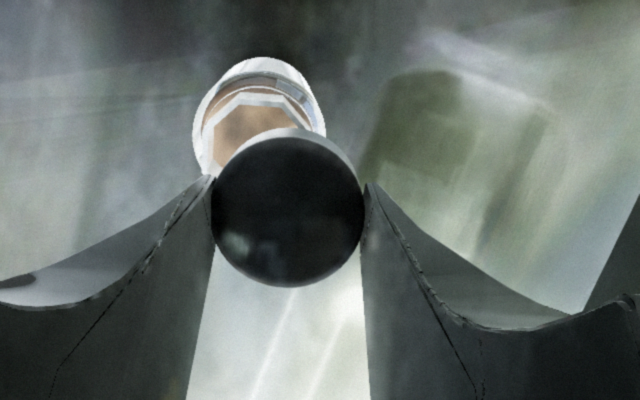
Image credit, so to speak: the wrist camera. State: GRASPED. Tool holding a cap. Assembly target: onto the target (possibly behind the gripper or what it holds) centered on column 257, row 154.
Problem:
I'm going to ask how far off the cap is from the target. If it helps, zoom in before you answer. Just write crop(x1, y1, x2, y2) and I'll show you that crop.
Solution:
crop(170, 90, 430, 350)
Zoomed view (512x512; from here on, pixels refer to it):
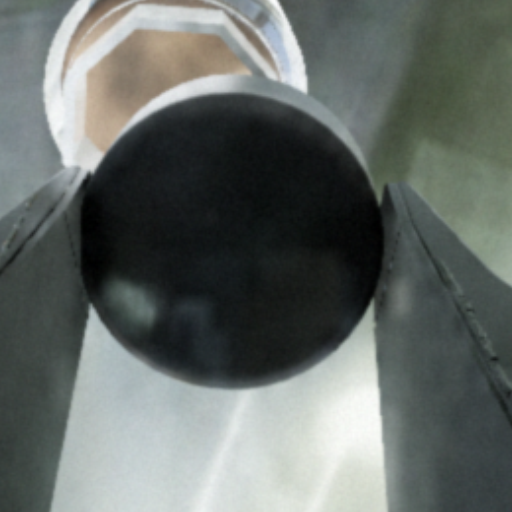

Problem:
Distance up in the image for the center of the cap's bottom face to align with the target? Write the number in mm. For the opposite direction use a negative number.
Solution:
9.9

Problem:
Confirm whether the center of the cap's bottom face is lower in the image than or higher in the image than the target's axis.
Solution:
Lower

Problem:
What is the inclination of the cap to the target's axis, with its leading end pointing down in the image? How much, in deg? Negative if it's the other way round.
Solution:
4

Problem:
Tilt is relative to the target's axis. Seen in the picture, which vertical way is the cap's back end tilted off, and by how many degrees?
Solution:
Up, 4°

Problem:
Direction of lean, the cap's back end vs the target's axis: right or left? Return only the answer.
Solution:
Left

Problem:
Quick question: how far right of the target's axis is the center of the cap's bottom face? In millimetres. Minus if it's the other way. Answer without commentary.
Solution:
8.3

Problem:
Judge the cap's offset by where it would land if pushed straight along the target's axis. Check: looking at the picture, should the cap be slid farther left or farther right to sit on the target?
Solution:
Farther left

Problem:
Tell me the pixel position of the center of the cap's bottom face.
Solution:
(235, 212)

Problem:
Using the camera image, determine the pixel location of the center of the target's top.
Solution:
(172, 126)

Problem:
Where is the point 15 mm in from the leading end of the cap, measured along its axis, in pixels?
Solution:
(231, 240)

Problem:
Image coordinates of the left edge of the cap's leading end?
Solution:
(96, 213)

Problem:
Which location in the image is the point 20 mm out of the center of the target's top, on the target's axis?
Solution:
(168, 162)

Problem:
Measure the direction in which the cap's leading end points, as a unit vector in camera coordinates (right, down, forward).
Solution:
[-0.01, -0.22, 0.97]

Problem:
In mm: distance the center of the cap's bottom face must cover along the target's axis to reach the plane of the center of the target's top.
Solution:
Unclear from nearly end-on: roughly 1 to 19 mm. A side view would help.

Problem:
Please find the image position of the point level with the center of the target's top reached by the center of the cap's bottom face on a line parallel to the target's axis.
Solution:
(234, 195)
